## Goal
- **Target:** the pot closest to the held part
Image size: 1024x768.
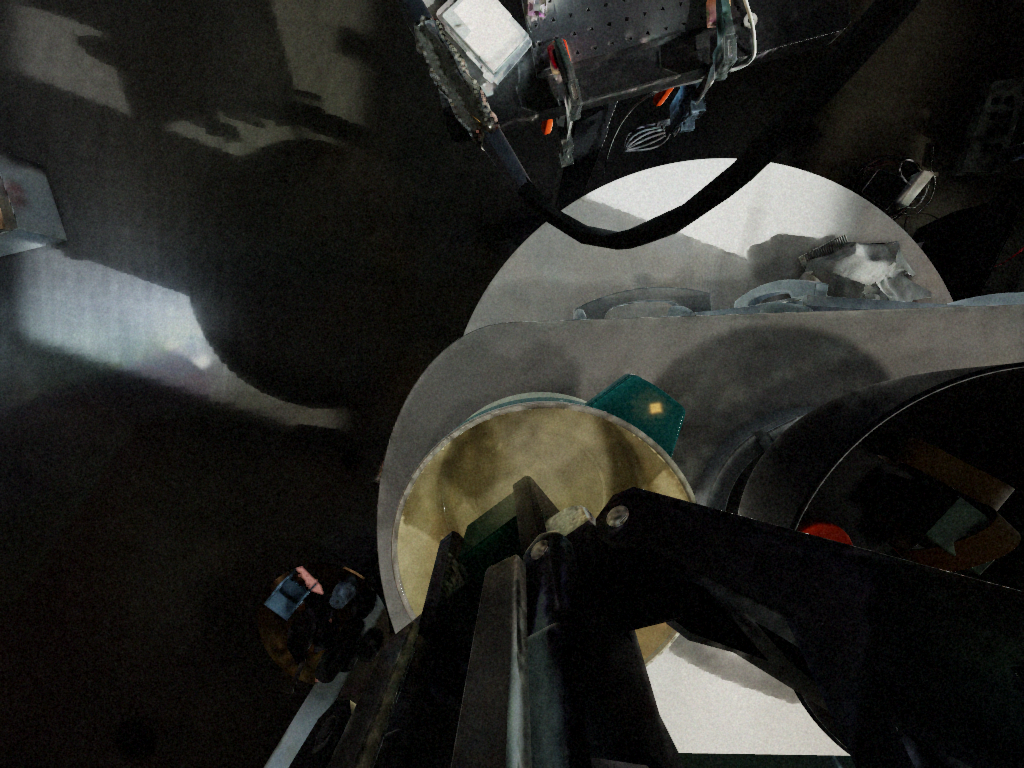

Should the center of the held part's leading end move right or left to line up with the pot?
Right

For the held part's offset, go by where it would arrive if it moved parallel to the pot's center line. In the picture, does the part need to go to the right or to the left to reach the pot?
It needs to go to the right.

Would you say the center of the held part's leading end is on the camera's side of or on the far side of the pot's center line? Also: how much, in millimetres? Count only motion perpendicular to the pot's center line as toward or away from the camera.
11.2 mm to the camera's side
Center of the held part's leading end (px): (522, 535)
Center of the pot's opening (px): (546, 558)
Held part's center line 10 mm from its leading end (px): (522, 550)
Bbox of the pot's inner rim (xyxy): [396, 409, 699, 692]
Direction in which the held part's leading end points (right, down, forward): [0.03, -0.10, 0.99]
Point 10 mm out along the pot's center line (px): (547, 574)
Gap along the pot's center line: 2.4 mm
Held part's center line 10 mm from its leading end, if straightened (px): (522, 550)
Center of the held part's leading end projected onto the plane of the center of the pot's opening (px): (522, 532)
